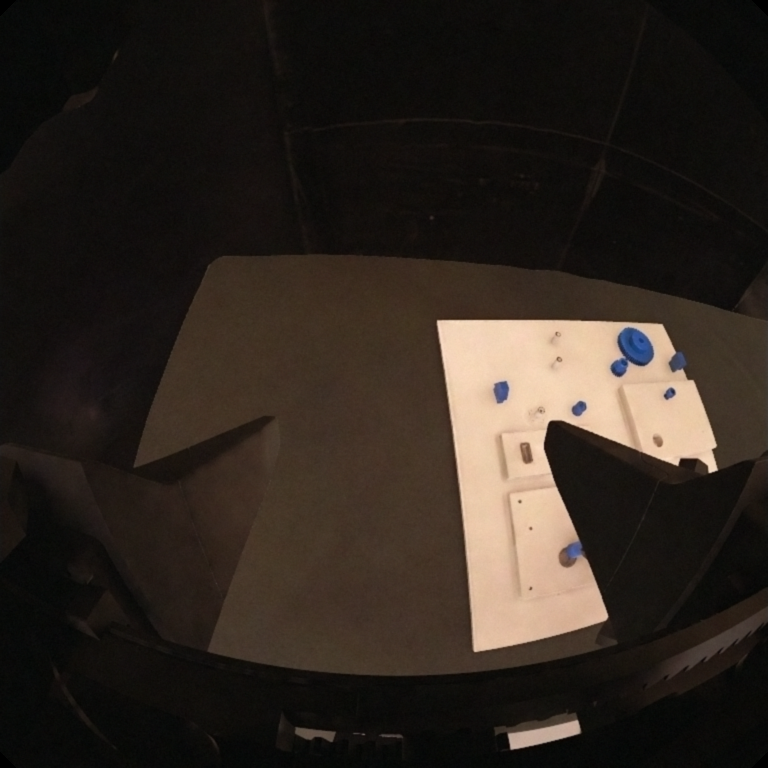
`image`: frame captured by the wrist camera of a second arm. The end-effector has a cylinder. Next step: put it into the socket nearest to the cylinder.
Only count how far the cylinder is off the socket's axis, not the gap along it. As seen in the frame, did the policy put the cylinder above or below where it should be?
Above
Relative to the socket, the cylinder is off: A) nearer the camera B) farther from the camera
B
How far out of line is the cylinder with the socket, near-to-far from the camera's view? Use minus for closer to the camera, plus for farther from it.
+3.6 mm
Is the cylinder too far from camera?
Yes
